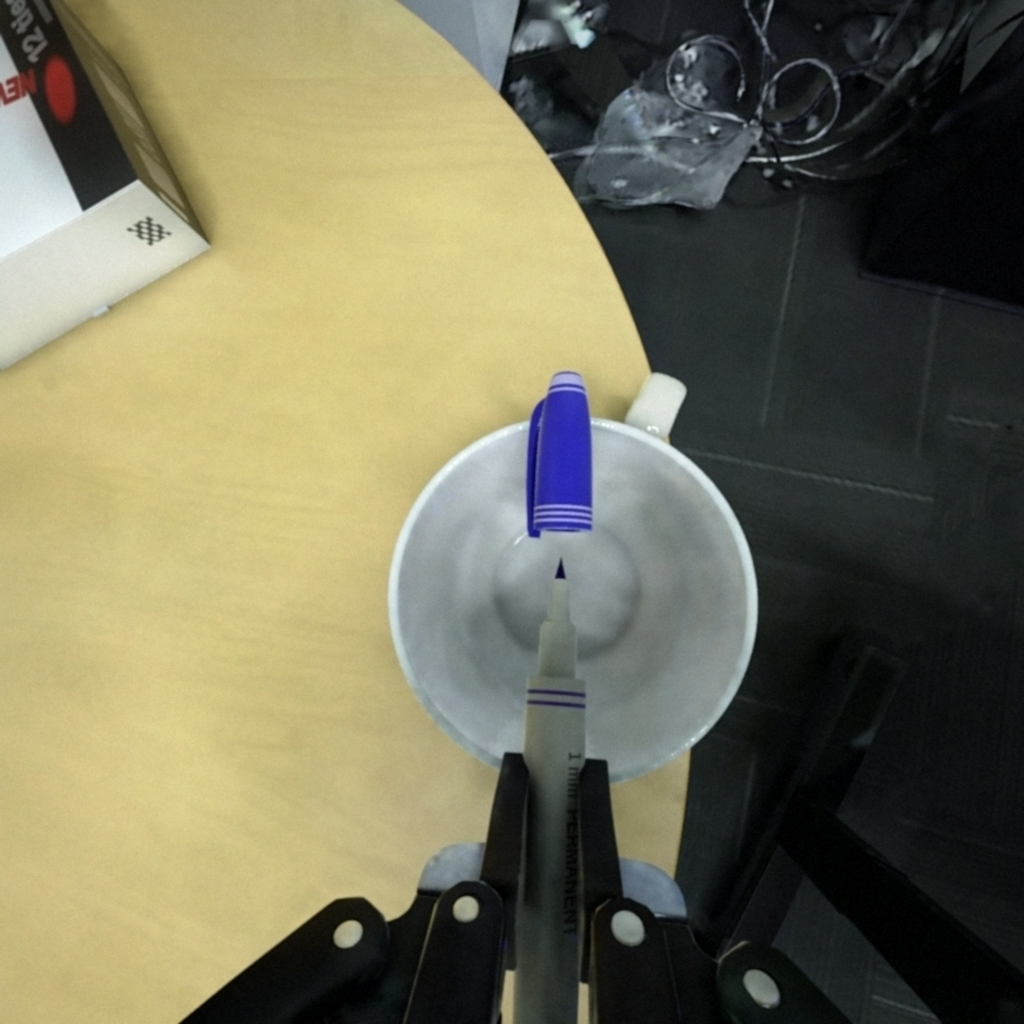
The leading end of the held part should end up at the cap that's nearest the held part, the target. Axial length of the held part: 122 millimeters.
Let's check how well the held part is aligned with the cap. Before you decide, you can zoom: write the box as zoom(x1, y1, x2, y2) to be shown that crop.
zoom(490, 520, 660, 690)
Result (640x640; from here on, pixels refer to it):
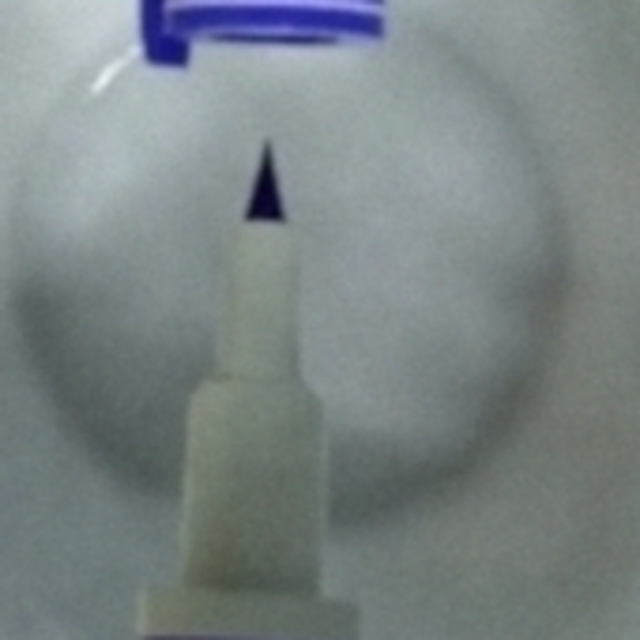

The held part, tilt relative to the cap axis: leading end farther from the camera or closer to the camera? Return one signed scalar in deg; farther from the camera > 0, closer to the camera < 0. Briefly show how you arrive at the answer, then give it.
If it were straight, the held part would be seen about 88° from end-on
It's seen about 72° from end-on
Its tail end leans 88 - 72 = 16° closer to the camera, so its leading end points farther from the camera
Answer: +16

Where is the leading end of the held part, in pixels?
(268, 131)

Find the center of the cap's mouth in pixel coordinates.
(274, 38)

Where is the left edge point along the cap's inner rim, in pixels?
(207, 36)

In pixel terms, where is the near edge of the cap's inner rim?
(274, 32)

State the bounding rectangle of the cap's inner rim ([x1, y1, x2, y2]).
[207, 32, 340, 44]

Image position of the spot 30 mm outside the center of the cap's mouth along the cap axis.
(264, 409)

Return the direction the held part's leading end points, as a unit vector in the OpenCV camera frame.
[0.07, -0.92, 0.38]

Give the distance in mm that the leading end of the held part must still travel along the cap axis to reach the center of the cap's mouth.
7.9 mm

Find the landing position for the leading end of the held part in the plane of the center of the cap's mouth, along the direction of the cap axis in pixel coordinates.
(270, 31)

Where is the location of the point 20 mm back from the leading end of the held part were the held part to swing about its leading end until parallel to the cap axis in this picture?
(261, 390)
